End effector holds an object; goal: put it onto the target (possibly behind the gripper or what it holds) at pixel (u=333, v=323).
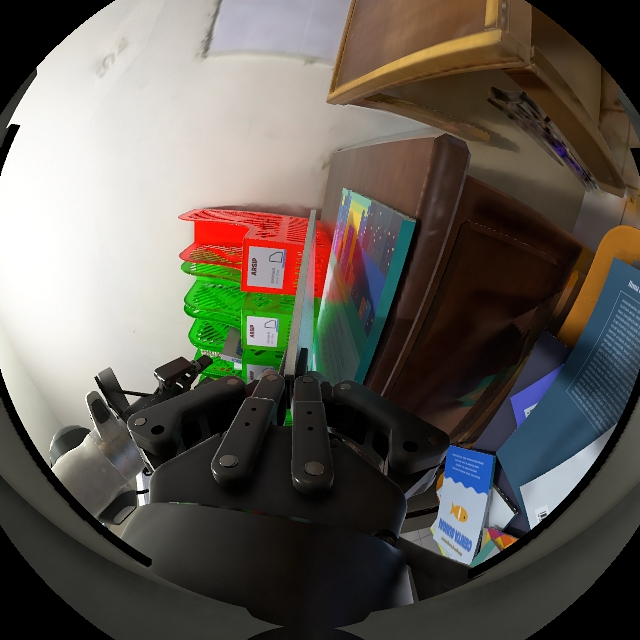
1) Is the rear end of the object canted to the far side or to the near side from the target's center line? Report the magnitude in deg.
10 degrees to the far side
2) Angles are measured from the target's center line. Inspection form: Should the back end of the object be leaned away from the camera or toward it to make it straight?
The back end should be leaned 10° toward the camera.
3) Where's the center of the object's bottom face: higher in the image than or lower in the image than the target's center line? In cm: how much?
2.75 cm lower
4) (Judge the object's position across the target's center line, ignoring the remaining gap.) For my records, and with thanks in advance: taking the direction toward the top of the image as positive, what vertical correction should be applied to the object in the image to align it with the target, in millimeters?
+27.5 mm
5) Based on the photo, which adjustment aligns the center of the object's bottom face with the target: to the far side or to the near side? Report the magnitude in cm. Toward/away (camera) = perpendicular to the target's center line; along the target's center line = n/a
Hard to tell from this view: somewhere between 0.70 cm to the far side and 2.80 cm to the far side. A closer look or another angle would help.
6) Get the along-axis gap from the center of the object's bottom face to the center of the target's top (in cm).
2.61
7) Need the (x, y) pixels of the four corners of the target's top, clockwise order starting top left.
x=343, y=187, x=403, y=216, x=320, y=467, x=310, y=357
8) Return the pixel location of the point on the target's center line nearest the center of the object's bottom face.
x=309, y=321
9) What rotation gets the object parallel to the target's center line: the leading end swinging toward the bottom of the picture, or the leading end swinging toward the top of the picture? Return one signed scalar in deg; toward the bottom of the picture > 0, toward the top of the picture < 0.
1
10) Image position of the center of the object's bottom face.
x=308, y=347
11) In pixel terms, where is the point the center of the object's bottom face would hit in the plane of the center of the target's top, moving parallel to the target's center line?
x=333, y=349
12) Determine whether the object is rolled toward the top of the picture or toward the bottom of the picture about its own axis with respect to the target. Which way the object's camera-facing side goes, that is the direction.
Down
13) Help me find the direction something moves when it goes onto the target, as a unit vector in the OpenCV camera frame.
[0.98, 0.09, 0.16]
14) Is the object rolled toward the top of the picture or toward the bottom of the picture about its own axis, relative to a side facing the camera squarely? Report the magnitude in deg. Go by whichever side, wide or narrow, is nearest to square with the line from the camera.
33 degrees up
